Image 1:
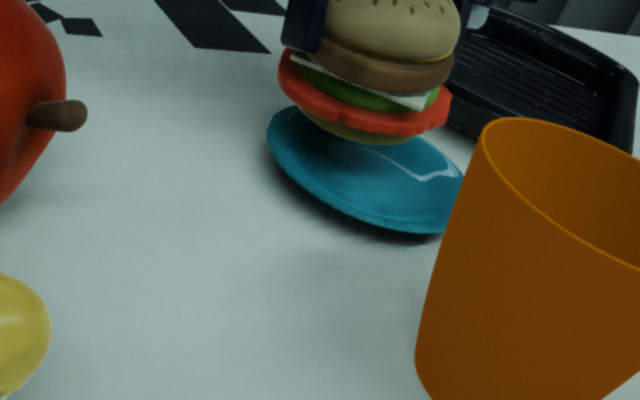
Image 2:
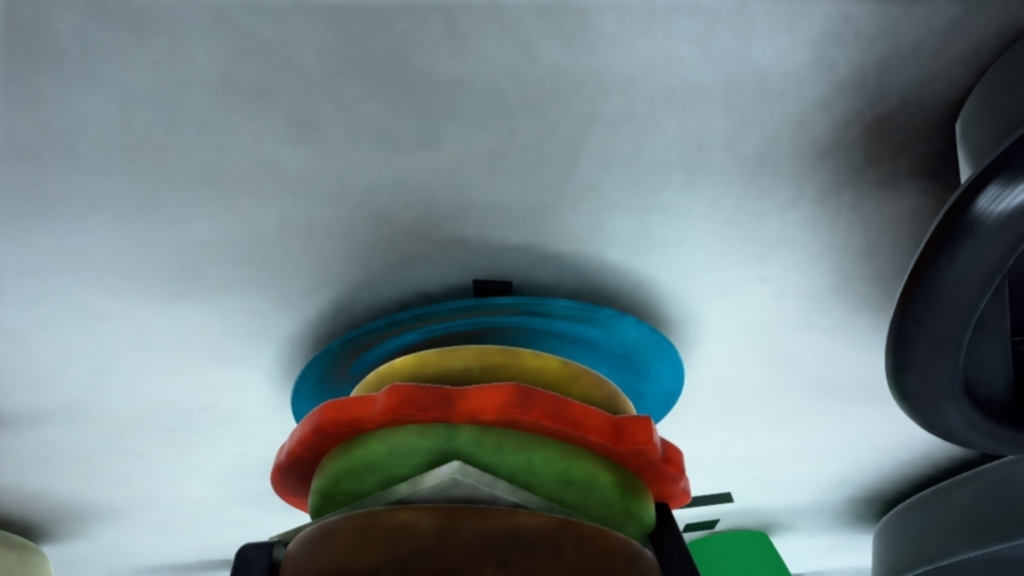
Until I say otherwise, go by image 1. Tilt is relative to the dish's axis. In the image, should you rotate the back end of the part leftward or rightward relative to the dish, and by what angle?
Rightward, 5°
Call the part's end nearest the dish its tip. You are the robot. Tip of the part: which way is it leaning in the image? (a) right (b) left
a
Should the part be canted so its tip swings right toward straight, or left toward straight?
Left
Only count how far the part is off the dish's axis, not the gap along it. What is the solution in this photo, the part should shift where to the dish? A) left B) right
B
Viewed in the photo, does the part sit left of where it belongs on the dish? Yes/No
Yes
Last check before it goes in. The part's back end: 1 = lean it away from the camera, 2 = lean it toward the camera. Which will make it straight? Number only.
1
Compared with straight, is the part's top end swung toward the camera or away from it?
The top end is swung toward the camera.
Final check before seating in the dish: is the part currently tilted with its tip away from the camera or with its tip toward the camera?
It is tilted with its tip 4° away from the camera.
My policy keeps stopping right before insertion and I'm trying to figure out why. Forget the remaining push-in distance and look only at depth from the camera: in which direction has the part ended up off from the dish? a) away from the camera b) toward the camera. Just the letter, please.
a
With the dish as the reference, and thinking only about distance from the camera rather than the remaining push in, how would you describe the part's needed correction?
Closer to the camera
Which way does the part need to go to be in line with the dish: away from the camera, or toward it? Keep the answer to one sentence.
It needs to go toward the camera.
